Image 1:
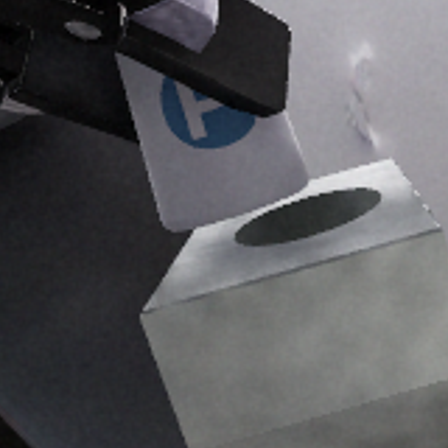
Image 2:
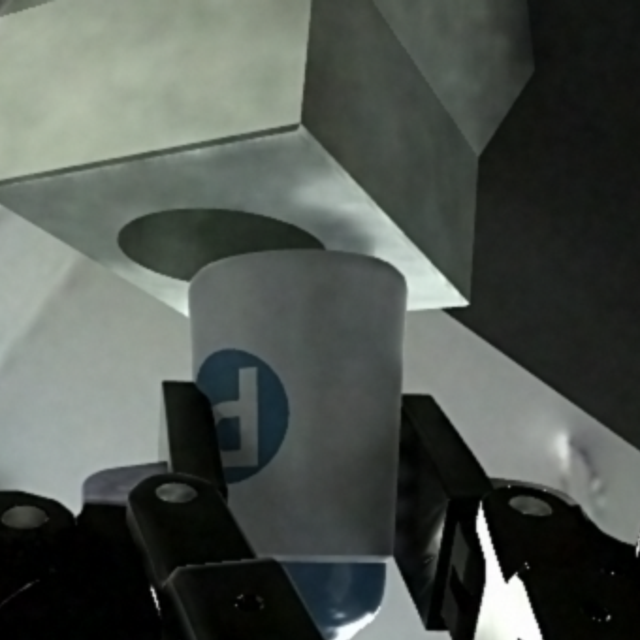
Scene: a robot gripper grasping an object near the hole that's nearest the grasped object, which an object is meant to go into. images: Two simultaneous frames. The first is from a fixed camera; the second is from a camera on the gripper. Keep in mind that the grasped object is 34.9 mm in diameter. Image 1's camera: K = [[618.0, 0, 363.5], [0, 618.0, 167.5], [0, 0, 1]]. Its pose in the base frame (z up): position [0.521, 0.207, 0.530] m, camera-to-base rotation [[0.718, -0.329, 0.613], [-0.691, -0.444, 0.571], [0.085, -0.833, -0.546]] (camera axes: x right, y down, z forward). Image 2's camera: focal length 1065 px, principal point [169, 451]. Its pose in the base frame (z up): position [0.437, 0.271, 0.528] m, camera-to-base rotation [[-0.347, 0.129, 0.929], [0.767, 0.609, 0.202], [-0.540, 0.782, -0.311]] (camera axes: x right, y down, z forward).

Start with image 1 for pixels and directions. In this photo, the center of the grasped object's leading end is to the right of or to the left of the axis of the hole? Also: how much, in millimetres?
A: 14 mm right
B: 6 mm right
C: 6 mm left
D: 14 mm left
D

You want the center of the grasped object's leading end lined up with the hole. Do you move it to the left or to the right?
right

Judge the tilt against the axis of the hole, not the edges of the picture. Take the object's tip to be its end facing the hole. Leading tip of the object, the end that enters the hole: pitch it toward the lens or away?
Away

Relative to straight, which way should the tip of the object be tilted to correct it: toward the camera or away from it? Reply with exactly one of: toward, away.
away

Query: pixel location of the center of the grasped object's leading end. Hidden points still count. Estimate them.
[241, 208]

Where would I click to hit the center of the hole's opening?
[308, 214]

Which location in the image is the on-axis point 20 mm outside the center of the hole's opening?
[284, 132]

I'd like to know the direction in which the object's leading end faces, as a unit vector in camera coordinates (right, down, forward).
[0.30, 0.95, 0.09]

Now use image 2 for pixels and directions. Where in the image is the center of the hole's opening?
[222, 251]

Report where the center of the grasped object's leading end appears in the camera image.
[296, 274]

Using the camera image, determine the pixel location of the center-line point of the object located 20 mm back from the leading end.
[296, 397]

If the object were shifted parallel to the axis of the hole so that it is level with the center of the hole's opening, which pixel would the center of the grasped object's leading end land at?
[299, 242]

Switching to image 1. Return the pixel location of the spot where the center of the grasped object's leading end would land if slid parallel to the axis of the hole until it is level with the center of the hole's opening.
[248, 231]
